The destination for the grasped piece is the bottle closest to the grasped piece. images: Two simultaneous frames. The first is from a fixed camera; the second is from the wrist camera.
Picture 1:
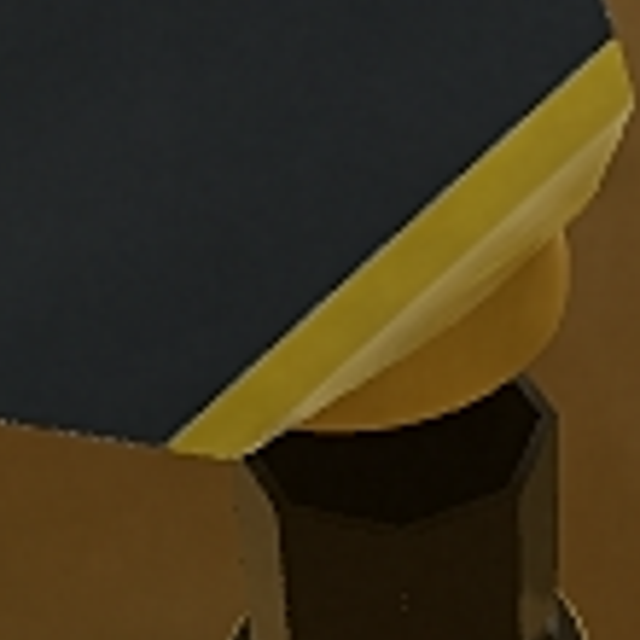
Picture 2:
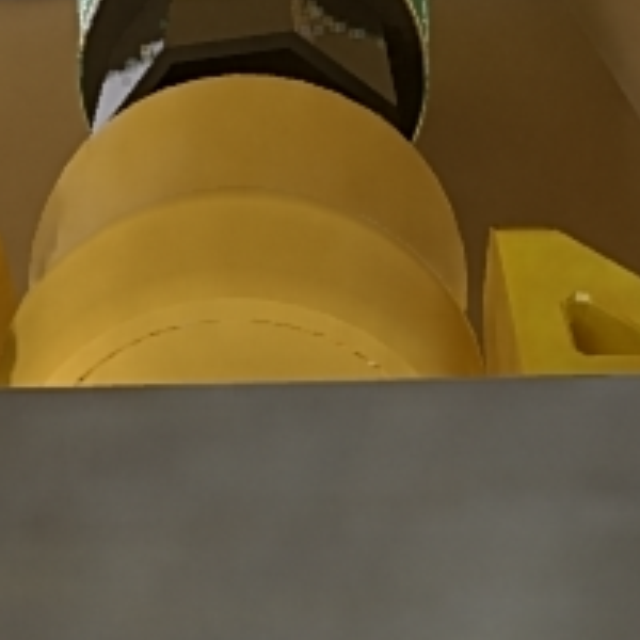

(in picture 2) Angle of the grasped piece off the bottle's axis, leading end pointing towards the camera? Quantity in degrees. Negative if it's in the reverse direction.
3.3
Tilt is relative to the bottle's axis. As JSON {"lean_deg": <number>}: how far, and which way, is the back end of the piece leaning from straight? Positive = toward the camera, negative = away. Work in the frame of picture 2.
{"lean_deg": -3.3}
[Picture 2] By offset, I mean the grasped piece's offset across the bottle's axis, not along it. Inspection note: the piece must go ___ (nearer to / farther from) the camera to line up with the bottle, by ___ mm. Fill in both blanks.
Nearer to, 2.1 mm
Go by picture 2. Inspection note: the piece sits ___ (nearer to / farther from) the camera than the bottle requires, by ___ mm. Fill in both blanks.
Farther from, 2.1 mm
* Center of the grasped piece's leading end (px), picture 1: (364, 294)
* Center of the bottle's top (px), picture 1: (395, 423)
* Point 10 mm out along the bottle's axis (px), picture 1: (390, 335)
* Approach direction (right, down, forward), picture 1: [-0.05, 0.79, 0.62]
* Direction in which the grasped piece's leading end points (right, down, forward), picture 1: [0.01, 0.78, 0.62]
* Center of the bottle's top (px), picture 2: (252, 187)
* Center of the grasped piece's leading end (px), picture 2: (250, 275)
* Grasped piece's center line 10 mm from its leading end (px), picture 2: (247, 333)
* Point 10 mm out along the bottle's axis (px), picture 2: (251, 229)
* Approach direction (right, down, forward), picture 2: [-0.07, -0.42, 0.90]
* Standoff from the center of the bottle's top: 14.9 mm
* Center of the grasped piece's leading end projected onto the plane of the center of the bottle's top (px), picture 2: (252, 209)
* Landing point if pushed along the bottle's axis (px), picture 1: (372, 428)
